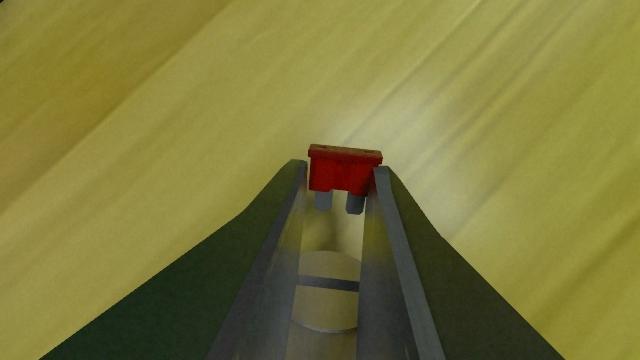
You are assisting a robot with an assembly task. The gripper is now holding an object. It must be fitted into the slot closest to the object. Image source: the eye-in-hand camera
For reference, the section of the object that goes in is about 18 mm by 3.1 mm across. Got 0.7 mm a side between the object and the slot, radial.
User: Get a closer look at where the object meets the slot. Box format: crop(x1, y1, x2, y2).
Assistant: crop(230, 70, 490, 330)
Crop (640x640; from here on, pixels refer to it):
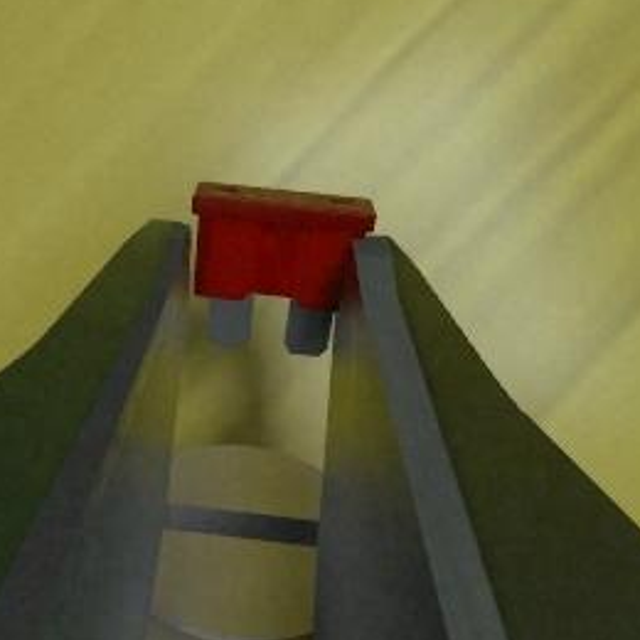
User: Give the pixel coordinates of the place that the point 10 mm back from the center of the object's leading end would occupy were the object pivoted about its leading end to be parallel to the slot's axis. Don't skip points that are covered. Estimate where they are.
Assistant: (275, 272)
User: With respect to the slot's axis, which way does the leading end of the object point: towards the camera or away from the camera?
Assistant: Away
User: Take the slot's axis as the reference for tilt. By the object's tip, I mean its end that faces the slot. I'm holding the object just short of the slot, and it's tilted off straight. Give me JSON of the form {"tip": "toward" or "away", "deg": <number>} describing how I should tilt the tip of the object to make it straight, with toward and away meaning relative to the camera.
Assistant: {"tip": "toward", "deg": 5.3}
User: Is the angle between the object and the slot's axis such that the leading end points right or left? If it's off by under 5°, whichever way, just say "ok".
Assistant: ok
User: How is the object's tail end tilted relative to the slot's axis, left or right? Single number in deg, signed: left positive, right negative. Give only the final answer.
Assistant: 0.0
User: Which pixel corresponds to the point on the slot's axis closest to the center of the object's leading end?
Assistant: (262, 374)
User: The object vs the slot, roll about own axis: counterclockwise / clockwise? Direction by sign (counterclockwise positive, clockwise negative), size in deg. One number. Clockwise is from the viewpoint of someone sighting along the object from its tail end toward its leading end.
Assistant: -0.9
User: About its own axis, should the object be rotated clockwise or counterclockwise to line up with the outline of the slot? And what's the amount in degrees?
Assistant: 0.9° counterclockwise
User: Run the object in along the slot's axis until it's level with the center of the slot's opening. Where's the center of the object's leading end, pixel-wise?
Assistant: (247, 492)
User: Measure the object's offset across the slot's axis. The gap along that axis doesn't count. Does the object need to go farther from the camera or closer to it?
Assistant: Closer to the camera, by 6.1 mm.
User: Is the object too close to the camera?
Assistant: No.
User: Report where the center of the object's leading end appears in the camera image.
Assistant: (265, 349)
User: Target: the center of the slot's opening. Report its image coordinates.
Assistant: (243, 524)
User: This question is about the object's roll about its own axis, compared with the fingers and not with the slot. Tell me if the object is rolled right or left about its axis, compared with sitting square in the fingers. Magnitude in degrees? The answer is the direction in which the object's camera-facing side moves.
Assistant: 0.5° left
